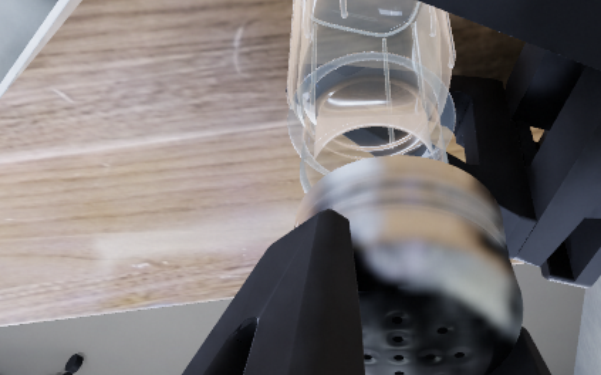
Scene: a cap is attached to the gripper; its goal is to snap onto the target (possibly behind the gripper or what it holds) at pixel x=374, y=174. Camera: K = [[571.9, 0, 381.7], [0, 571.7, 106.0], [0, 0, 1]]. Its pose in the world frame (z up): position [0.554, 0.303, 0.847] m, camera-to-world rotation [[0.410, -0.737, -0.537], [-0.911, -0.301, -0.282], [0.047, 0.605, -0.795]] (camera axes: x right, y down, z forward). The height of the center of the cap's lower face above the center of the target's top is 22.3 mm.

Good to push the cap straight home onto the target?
Not yet. Swing the cap's rear end 4° right, pivoting on its leading end. Move the cap 4 mm left and 8 mm farther from the camera. Then push it straight on.

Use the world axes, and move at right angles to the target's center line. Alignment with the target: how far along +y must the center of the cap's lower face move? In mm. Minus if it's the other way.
-1

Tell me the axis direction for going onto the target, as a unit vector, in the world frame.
[0.00, 0.00, -1.00]

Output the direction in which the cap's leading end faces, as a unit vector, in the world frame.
[0.02, -0.07, -1.00]

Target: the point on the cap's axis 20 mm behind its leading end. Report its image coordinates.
(399,347)

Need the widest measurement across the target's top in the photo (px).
149 px

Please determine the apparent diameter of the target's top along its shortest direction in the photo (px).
107 px

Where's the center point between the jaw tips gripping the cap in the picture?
(404,284)

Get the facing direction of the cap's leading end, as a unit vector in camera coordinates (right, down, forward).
[0.02, -0.60, 0.80]

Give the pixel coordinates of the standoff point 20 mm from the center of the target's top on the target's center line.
(378,255)

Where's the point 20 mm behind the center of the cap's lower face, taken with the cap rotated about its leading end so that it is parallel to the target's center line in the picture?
(409,348)

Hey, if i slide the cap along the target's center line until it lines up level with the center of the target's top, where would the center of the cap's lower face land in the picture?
(390,141)

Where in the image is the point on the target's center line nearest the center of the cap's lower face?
(379,266)
